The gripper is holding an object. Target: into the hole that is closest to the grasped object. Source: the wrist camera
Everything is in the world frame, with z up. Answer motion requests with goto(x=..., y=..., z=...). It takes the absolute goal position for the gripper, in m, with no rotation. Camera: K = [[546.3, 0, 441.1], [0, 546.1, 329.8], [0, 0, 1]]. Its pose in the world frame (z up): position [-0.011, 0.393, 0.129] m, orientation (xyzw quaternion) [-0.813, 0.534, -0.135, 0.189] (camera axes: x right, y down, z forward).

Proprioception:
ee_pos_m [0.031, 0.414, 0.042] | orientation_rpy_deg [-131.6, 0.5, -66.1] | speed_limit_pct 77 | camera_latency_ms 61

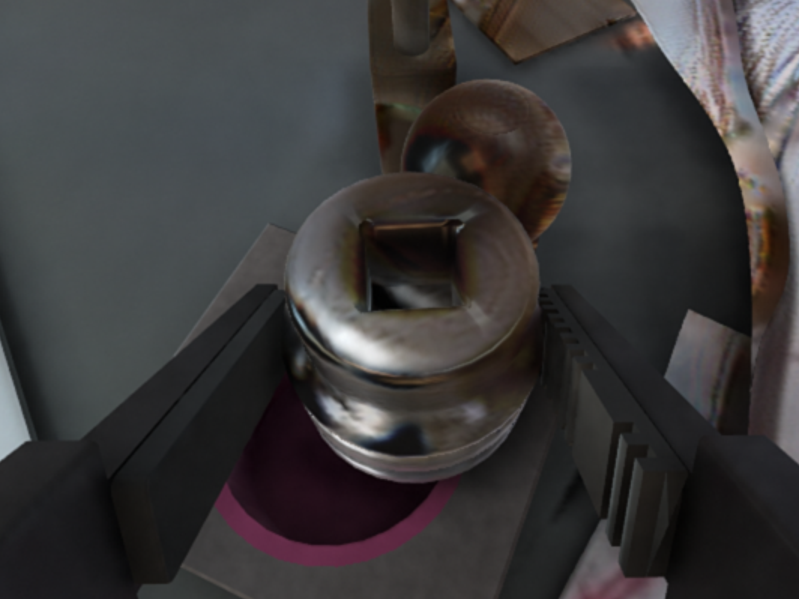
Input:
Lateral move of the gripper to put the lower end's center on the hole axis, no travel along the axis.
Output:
goto(x=0.017, y=0.424, z=0.042)
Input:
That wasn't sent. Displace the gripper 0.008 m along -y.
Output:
goto(x=0.031, y=0.406, z=0.042)
